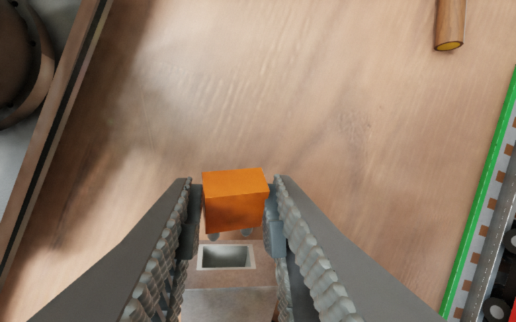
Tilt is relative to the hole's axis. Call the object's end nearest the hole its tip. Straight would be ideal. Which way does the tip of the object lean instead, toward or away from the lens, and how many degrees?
Away from the lens, 16°

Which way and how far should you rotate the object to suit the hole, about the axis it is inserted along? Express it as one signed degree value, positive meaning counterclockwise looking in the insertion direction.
-8°

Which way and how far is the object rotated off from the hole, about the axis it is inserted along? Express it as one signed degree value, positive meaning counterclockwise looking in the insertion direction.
+8°

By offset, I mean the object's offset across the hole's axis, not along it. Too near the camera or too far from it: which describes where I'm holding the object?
Too near the camera.

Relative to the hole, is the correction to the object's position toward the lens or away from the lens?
Away from the lens
